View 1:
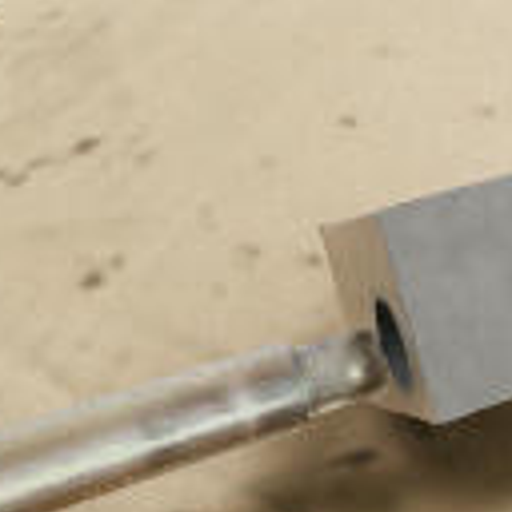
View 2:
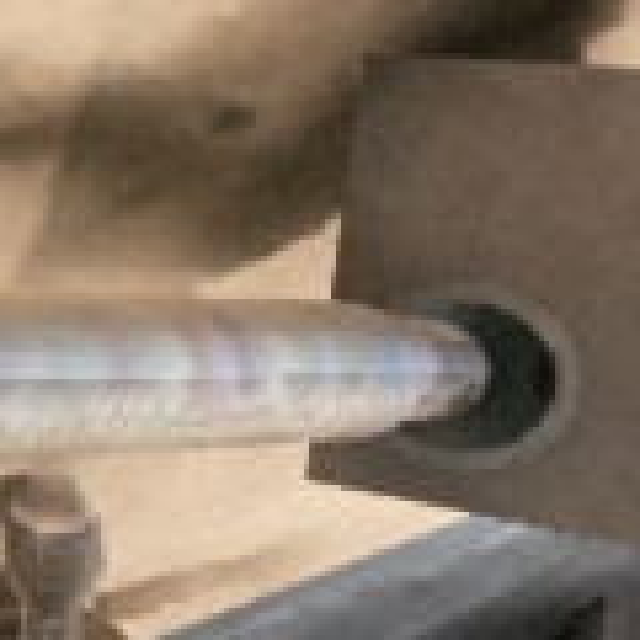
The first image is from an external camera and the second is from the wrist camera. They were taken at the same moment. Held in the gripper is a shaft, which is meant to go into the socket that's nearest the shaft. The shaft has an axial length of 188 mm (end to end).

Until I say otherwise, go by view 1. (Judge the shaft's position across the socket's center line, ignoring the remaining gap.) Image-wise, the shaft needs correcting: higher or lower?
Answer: Higher

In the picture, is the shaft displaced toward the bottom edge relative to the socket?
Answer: Yes
